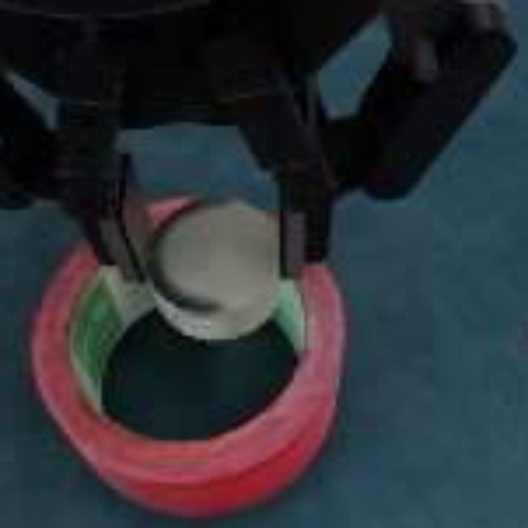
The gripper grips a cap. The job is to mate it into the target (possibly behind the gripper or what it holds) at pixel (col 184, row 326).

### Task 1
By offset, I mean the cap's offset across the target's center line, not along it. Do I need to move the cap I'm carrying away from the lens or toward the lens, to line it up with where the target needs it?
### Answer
I need to move it toward the lens.
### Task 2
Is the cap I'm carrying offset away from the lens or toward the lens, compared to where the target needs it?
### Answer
It's offset away from the lens.
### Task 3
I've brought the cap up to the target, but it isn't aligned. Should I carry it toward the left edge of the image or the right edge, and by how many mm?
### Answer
The left edge, 13.3 mm
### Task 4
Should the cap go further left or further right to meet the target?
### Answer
left
